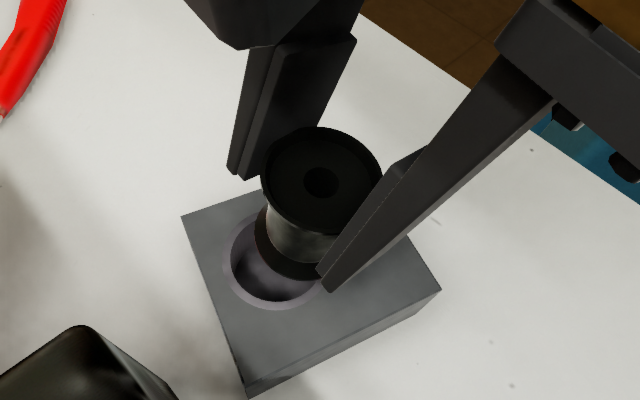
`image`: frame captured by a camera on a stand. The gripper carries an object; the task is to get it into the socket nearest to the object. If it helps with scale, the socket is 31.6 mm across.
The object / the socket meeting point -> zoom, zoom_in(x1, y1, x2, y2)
zoom_in(170, 140, 420, 390)
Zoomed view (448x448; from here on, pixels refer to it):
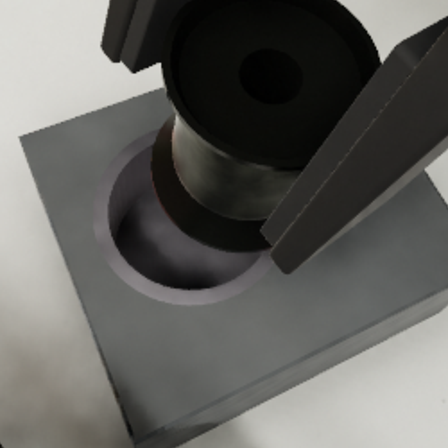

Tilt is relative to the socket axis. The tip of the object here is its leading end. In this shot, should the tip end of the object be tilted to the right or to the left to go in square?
It should be tilted to the right.

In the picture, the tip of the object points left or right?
left

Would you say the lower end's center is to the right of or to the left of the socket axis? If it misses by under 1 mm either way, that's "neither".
right

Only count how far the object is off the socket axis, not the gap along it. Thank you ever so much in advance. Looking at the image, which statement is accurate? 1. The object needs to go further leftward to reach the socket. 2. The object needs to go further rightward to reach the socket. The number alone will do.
1

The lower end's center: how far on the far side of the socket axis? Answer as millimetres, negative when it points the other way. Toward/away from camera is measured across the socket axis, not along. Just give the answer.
2.5

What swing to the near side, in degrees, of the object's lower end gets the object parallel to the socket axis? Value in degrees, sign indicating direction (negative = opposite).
1.2
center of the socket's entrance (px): (192, 208)
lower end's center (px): (239, 168)
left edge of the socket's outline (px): (109, 198)
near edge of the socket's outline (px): (181, 289)
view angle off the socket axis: 23.5 deg
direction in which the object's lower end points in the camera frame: [-0.18, 0.49, 0.85]
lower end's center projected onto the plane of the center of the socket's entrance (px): (233, 201)
